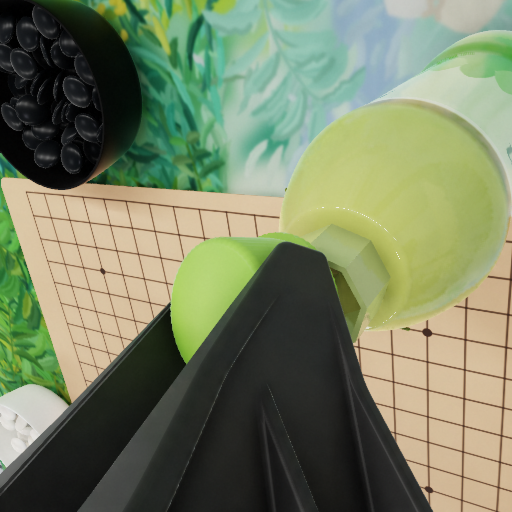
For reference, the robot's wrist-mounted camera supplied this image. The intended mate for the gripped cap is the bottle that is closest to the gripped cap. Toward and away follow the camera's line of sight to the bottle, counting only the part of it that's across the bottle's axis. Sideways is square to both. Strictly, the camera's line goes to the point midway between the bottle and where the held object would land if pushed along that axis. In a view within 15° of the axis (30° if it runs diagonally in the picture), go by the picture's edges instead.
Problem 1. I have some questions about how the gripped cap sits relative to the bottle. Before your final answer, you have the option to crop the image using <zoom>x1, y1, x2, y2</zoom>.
<zoom>180, 200, 450, 470</zoom>
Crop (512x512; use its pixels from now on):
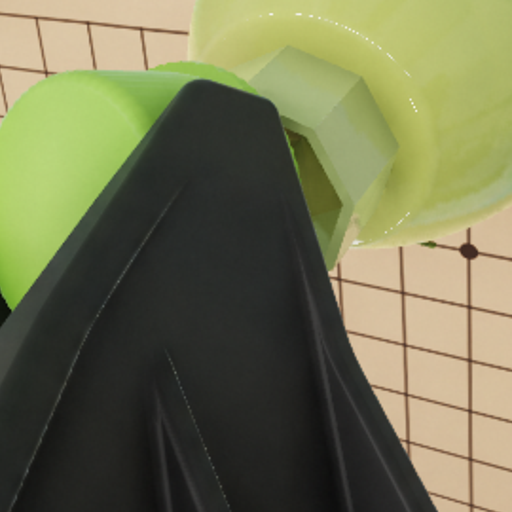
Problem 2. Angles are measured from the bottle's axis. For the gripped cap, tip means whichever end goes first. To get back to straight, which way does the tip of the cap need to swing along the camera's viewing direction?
Toward the camera
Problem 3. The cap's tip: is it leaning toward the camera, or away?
away
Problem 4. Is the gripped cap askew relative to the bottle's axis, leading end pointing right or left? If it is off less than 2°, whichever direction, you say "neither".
right
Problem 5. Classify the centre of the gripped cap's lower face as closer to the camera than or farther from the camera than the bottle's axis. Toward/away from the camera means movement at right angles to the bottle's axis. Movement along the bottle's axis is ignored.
closer
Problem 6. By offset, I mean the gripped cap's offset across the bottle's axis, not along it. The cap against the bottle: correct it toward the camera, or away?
away
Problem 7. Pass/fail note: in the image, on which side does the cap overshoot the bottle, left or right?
Left
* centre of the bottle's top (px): [252, 193]
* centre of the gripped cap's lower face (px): [189, 204]
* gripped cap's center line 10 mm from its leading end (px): [128, 210]
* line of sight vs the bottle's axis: 40.4°
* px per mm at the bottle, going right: 8.2
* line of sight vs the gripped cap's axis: 42.3°
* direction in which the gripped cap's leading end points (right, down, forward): [0.70, 0.00, 0.71]
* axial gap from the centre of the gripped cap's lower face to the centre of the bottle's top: 10 mm
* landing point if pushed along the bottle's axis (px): [227, 165]
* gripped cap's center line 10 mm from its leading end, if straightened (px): [145, 249]
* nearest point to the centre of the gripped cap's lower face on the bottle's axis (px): [215, 234]
